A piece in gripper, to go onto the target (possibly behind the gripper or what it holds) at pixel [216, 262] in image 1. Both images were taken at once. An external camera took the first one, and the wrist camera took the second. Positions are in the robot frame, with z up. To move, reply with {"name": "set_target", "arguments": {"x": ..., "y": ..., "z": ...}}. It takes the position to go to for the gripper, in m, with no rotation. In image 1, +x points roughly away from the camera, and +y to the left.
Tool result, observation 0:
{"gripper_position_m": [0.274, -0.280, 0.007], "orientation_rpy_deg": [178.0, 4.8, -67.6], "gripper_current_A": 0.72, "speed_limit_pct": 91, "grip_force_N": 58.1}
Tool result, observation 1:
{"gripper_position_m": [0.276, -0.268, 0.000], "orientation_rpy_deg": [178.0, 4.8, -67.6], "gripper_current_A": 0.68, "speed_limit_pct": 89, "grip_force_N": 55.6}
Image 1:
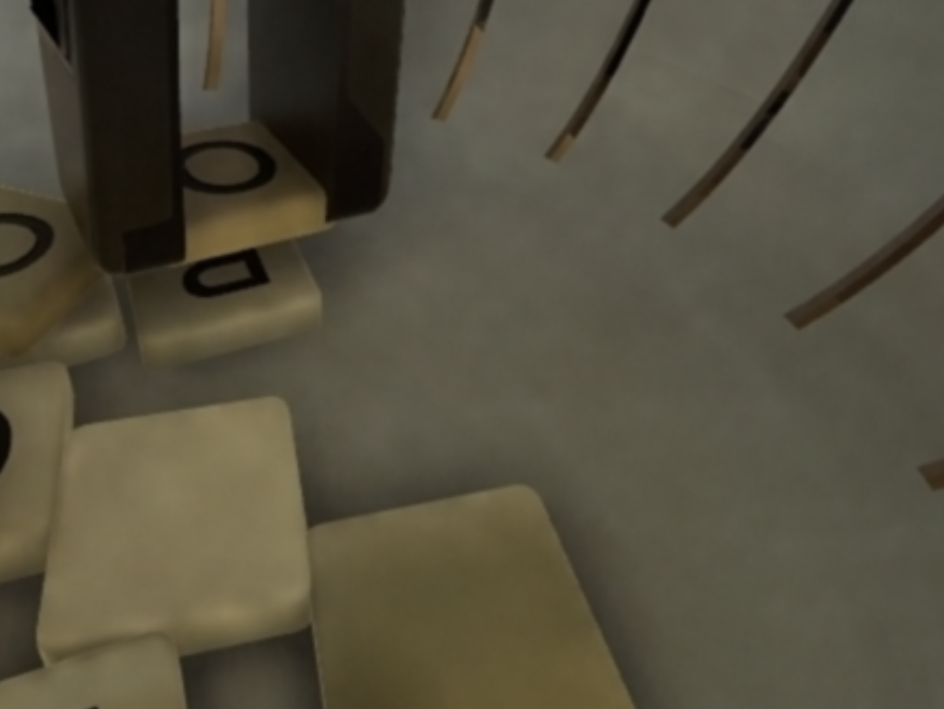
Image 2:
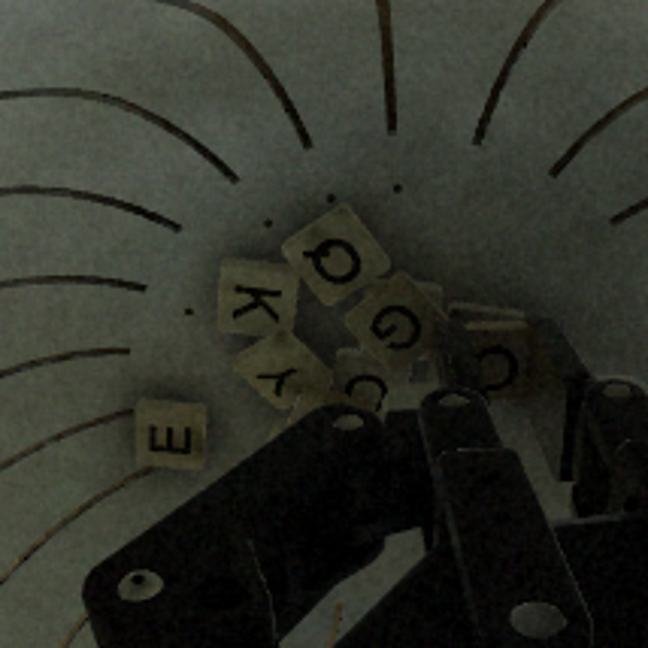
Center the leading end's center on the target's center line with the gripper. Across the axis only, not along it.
{"name": "set_target", "arguments": {"x": 0.275, "y": -0.267, "z": 0.000}}

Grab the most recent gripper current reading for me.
0.68 A
